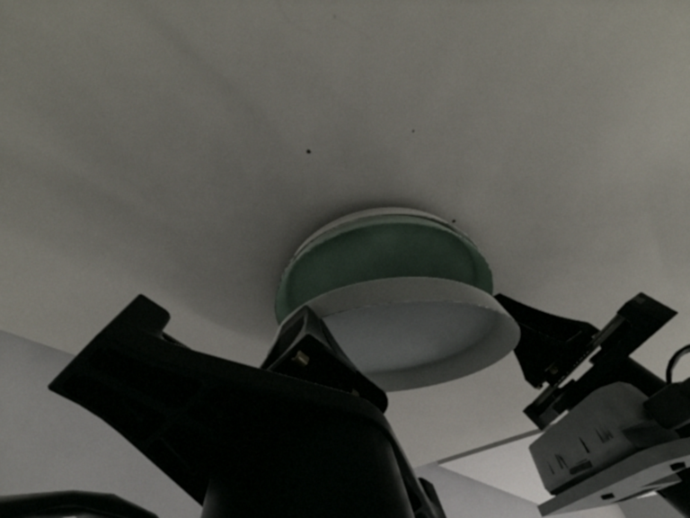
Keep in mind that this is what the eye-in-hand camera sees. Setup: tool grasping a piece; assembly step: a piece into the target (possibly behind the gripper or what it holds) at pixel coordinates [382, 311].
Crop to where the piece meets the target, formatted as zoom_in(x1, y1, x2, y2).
zoom_in(140, 70, 500, 430)
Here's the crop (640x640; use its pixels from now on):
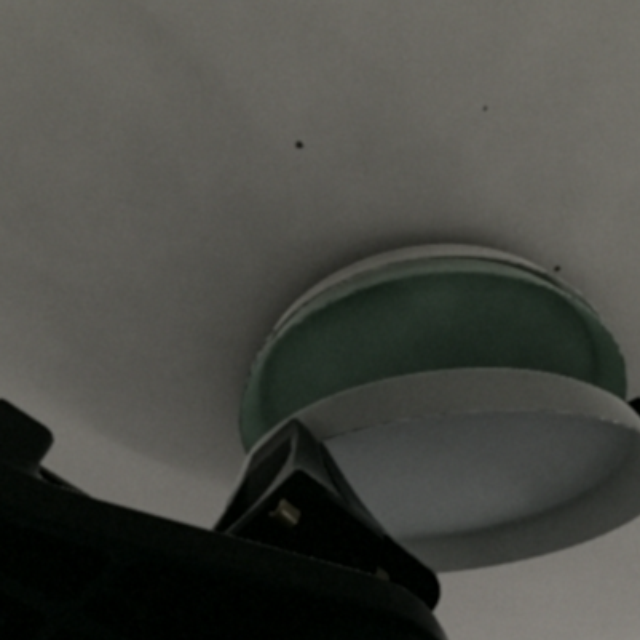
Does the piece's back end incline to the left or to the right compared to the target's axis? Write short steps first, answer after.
Leading end at (436, 470)
20 mm back along its center line: (443, 514)
If it were straight, that would be at (444, 509)
The difference has a component of 2.2 px to the left
At about 2.34 px/mm, that's 2.2 / 2.34 = 0.9 mm
Its back end leans asin(0.9 / 20) = 3° that way, so its leading end points to the right
Final answer: Left
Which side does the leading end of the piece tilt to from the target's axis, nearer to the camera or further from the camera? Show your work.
If it were straight, the piece would be seen about 55° from end-on
It's seen about 67° from end-on
Its back end leans 67 - 55 = 12° further from the camera, so its leading end points nearer to the camera
Final answer: Nearer
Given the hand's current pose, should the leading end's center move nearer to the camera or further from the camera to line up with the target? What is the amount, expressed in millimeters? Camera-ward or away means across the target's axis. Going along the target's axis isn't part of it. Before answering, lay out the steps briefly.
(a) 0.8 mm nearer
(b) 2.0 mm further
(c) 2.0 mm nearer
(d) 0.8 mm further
Leading end at (436, 470), target at (430, 430)
Gap along the axis ≈ 22.0 mm
Pushed straight in, it lands at (429, 433)
Its miss has a component of 2.6 px further from the camera
Scale that way ≈ 1.32 px/mm
Offset = 2.6 / 1.32 = 2.0 mm
Final answer: c
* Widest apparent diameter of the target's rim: 383 px
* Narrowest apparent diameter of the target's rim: 252 px
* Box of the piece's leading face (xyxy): [249, 364, 630, 531]
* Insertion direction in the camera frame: [-0.06, -0.64, 0.77]
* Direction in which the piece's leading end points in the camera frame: [-0.06, -0.78, 0.62]
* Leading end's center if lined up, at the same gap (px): (438, 467)
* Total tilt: 12 degrees
